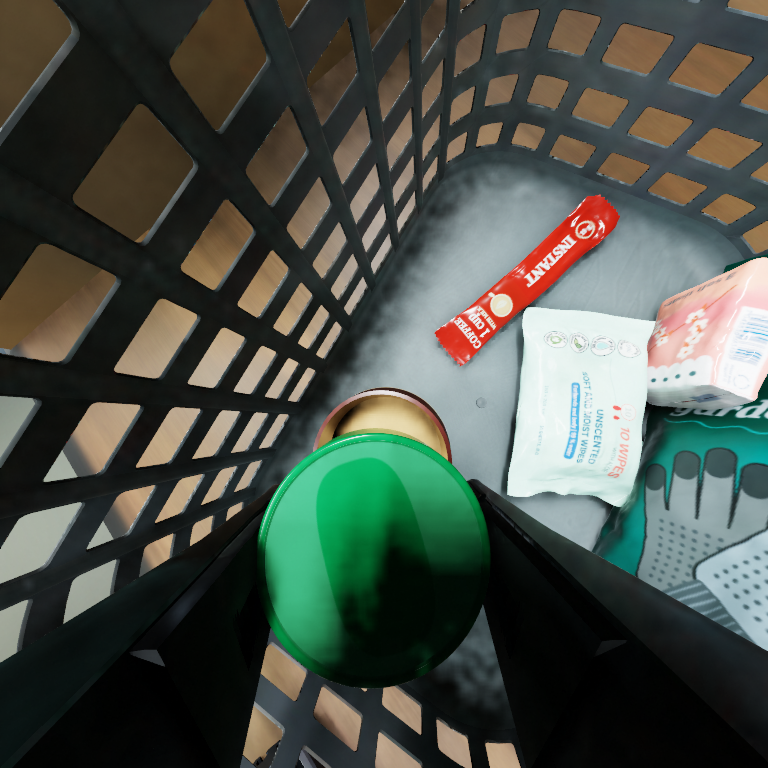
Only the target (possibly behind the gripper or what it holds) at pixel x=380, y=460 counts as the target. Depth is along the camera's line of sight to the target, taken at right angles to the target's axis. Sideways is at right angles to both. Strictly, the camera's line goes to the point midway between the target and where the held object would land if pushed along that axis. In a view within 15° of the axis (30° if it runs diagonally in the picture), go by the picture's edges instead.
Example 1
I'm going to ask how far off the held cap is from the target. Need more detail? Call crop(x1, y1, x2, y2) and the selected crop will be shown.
crop(90, 270, 540, 720)
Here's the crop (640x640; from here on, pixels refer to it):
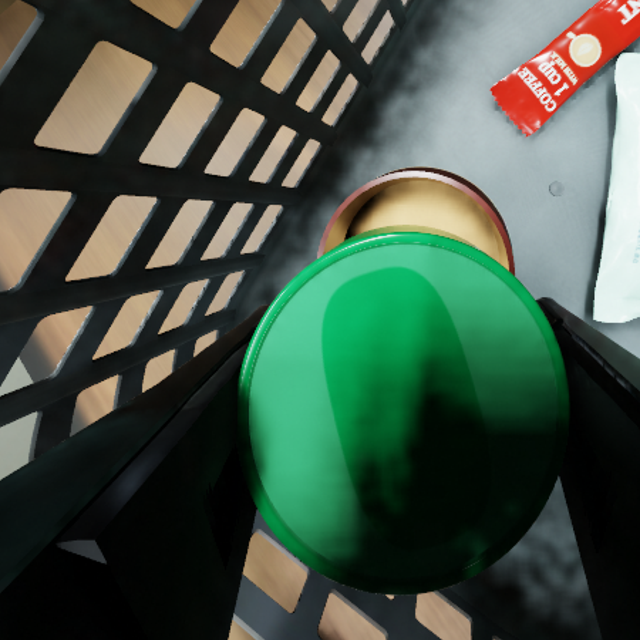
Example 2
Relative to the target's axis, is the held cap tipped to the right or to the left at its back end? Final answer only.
right
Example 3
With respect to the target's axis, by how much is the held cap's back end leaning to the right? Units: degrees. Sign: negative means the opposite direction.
6
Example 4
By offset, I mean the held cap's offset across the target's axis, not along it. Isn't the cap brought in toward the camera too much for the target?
No
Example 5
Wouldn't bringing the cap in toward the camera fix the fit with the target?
Yes
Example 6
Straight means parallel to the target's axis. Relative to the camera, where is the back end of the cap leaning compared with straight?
Toward the camera
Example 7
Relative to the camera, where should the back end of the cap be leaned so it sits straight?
Away from the camera
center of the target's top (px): (412, 270)
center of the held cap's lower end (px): (405, 357)
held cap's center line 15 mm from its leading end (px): (405, 388)
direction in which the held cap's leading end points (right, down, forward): [-0.03, 0.13, 0.99]
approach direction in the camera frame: [0.09, 0.11, 0.99]
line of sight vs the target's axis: 13°
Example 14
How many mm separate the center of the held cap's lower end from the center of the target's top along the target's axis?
Unclear when looking along the axis: about 3 to 15 mm. A look from the side would help.
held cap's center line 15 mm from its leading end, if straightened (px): (396, 389)
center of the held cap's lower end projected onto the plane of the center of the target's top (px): (410, 340)
